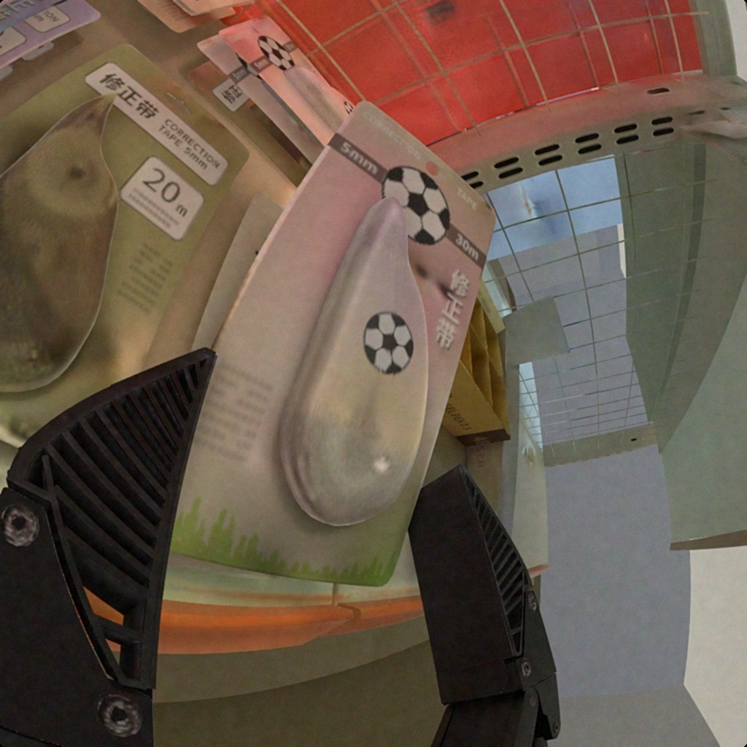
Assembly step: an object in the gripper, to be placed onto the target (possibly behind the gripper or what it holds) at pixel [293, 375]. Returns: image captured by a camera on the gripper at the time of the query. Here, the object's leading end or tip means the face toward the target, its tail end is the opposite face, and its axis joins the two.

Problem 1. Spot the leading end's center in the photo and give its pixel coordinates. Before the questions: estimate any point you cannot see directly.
(372, 316)
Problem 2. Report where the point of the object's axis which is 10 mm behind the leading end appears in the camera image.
(392, 310)
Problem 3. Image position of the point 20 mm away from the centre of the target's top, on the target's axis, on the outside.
(330, 364)
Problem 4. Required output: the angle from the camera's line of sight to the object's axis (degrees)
37
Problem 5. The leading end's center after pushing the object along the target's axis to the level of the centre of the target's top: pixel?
(265, 354)
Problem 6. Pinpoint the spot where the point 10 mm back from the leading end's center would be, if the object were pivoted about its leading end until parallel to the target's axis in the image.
(401, 307)
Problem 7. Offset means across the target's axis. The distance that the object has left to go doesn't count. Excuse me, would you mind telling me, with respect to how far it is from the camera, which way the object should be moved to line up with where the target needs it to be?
Farther from the camera
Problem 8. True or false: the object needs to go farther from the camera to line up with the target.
True
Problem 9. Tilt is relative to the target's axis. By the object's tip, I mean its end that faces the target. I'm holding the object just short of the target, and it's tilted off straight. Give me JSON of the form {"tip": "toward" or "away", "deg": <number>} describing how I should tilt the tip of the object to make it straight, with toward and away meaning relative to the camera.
{"tip": "toward", "deg": 25}
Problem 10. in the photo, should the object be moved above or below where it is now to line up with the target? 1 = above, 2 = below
2
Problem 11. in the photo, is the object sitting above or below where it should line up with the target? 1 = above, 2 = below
1
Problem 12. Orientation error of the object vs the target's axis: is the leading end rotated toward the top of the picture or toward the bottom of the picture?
Up
